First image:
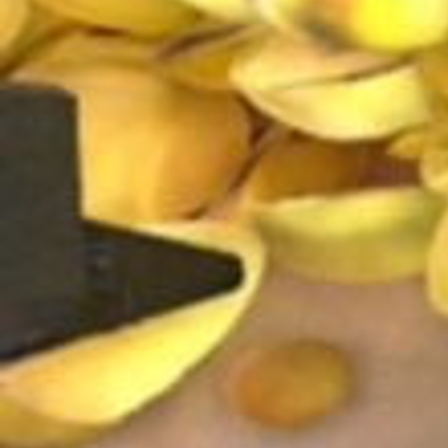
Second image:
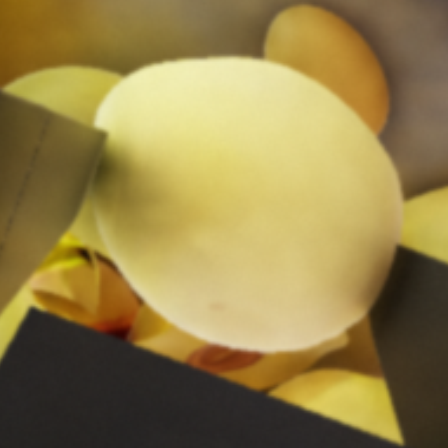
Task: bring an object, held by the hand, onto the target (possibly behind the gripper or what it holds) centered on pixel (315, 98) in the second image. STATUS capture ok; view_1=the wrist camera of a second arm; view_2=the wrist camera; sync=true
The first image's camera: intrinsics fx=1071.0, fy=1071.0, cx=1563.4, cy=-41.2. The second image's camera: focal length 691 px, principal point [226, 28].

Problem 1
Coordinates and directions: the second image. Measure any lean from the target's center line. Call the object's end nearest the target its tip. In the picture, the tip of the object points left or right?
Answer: left

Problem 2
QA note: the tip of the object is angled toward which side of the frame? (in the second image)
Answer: Left

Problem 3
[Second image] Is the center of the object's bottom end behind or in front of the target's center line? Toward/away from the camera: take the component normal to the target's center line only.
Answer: Behind

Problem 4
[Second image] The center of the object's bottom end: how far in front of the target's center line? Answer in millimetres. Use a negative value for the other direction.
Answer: -7.1

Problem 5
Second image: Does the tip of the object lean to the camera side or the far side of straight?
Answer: It leans to the camera side, by 8°.

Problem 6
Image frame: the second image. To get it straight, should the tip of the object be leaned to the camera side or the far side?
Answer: Lean it 8° to the far side.
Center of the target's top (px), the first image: [259, 373]
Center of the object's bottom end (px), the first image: [168, 319]
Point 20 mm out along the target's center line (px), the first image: [194, 359]
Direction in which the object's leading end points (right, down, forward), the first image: [0.27, 0.57, 0.77]
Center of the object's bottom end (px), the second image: [245, 188]
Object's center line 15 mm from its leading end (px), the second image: [235, 247]
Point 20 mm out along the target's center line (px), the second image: [298, 138]
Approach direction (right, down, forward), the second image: [0.30, -0.35, 0.89]
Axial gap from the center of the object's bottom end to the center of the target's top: 35.2 mm
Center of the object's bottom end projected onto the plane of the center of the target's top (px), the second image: [284, 111]
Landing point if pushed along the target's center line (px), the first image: [284, 346]

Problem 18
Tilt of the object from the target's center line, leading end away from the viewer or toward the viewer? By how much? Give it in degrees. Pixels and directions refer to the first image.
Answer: 14 degrees toward

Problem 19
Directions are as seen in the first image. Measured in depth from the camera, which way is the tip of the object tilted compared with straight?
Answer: Toward the camera
